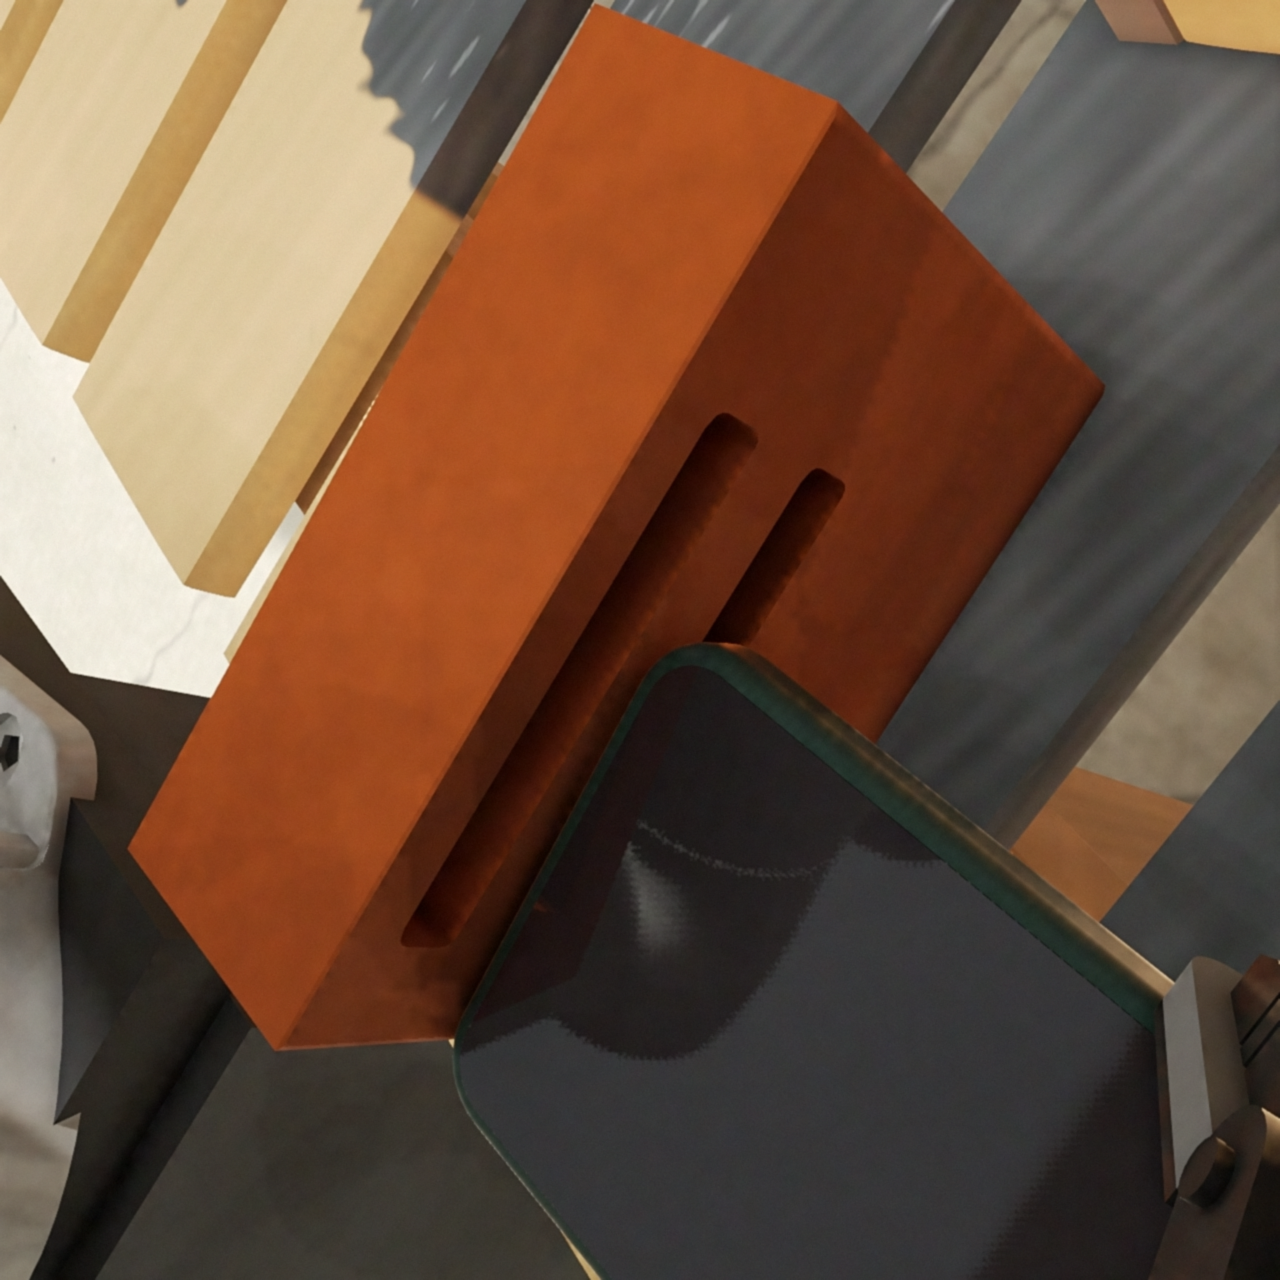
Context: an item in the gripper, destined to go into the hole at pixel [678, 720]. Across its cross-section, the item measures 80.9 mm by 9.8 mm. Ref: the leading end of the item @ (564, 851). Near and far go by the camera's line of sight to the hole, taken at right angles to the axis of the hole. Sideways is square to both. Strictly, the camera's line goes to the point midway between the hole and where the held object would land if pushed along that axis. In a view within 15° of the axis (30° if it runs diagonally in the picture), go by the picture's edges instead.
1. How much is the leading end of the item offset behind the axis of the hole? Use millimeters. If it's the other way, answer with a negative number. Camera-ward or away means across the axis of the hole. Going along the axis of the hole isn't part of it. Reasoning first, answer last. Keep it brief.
Leading end at (564, 851), hole at (678, 720)
Gap along the axis ≈ 1.8 mm
Pushed straight in, it lands at (556, 844)
Its miss has a component of 8.5 px toward the viewer
Scale that way ≈ 3.71 px/mm
Offset = 8.5 / 3.71 = 2.3 mm
Final answer: -2.3
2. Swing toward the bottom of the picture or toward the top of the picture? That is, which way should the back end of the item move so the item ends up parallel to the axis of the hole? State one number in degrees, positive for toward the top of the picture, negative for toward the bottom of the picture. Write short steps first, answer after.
Leading end at (564, 851)
50 mm back along its center line: (817, 1108)
If it were straight, that would be at (817, 1098)
The difference has a component of 8.2 px toward the bottom of the picture
At about 8.32 px/mm, that's 8.2 / 8.32 = 1.0 mm
Its back end leans asin(1.0 / 50) = 1° that way, so its leading end points toward the top of the picture
Final answer: 1
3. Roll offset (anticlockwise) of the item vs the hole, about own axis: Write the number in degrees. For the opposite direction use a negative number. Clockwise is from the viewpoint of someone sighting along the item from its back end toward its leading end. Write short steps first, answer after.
Across its leading end, its midline runs from (464, 1036) to (676, 645)
Matched to the hole, that would run from (438, 1041) to (698, 649)
So it's rolled about 9° anticlockwise
Final answer: 9
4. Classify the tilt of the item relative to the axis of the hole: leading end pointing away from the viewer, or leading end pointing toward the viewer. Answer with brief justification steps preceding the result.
If it were straight, the item would be seen about 58° from end-on
It's seen about 62° from end-on
Its back end leans 62 - 58 = 4° away from the viewer, so its leading end points toward the viewer
Final answer: Toward
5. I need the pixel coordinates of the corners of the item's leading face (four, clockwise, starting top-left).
(654, 644), (696, 646), (486, 1030), (441, 1042)
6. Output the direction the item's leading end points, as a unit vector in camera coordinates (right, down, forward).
[-0.65, -0.55, 0.53]
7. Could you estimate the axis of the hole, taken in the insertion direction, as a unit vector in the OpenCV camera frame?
[-0.64, -0.51, 0.57]
